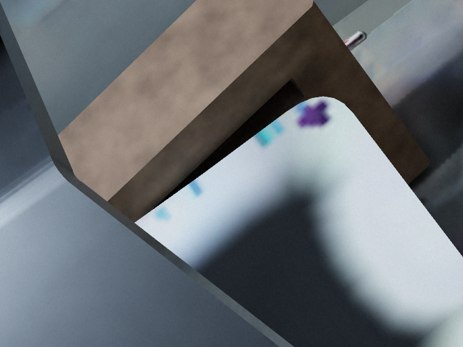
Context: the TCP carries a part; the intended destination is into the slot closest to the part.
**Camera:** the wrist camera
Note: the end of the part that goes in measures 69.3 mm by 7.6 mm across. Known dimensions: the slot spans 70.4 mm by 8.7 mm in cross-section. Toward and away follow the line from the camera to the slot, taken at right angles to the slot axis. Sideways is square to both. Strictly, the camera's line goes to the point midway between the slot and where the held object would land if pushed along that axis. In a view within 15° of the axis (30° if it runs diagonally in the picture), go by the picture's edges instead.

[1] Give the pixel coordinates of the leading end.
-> (212, 177)
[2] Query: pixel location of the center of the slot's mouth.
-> (190, 189)
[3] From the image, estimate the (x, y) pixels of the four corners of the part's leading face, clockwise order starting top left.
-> (104, 243), (310, 93), (323, 109), (121, 255)
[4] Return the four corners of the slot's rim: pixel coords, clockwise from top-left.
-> (74, 282), (291, 77), (307, 94), (95, 293)
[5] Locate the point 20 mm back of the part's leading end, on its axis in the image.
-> (246, 241)
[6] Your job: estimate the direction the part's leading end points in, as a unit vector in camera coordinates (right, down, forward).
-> [-0.31, -0.66, 0.68]
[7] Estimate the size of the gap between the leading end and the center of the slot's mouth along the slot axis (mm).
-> 3.6
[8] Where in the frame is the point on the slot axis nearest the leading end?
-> (197, 199)
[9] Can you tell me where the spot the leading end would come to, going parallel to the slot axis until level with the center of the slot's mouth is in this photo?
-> (204, 168)
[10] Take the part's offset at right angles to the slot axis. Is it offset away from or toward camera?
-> Toward
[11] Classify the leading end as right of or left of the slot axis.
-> right
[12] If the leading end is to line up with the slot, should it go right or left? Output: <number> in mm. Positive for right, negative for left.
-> -5.8
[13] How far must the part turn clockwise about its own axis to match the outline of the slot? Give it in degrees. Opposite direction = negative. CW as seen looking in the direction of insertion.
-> -1
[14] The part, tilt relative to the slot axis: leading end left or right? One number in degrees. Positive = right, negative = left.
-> 9
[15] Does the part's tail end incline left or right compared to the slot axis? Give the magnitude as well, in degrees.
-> 9° left
